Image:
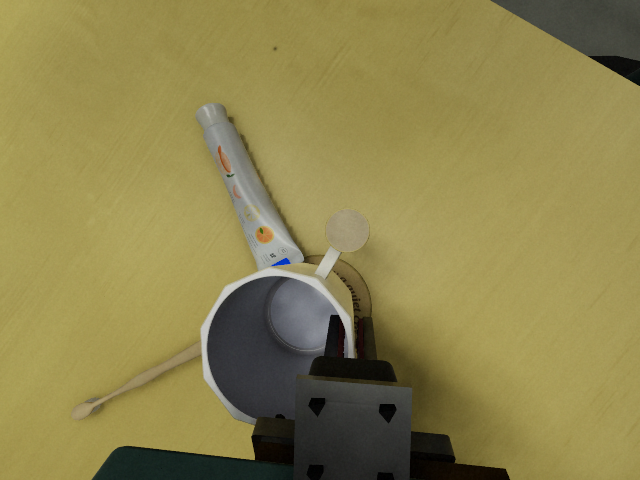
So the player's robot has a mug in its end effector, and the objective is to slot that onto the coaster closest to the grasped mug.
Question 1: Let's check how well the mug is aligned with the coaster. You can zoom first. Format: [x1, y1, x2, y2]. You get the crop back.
[200, 220, 400, 420]
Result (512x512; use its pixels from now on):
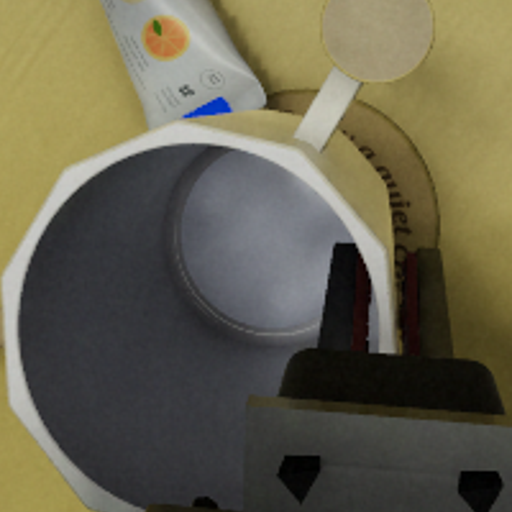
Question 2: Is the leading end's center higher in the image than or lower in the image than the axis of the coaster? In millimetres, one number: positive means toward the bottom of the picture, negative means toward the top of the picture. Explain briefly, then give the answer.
Leading end at [273, 231], coaster at [306, 220]
Gap along the axis ≈ 24.5 mm
Pushed straight on, it lands at [284, 218]
Its miss has a component of 2.3 px toward the top of the picture
Scale that way ≈ 2.67 px/mm
Offset = 2.3 / 2.67 = 0.9 mm
Answer: -0.9
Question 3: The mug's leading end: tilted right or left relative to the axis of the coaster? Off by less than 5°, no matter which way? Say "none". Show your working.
Leading end at [273, 231]
50 mm back along its center line: [245, 265]
If it were straight, that would be at [242, 268]
The difference has a component of 2.8 px right
At about 3.55 px/mm, that's 2.8 / 3.55 = 0.8 mm
Its rear end leans asin(0.8 / 50) = 1° that way, so its leading end points left
Answer: none
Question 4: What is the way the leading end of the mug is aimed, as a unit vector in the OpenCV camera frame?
[0.11, 0.06, 0.99]
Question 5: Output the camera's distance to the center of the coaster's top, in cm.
28.2 cm
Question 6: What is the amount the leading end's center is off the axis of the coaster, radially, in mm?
8.4
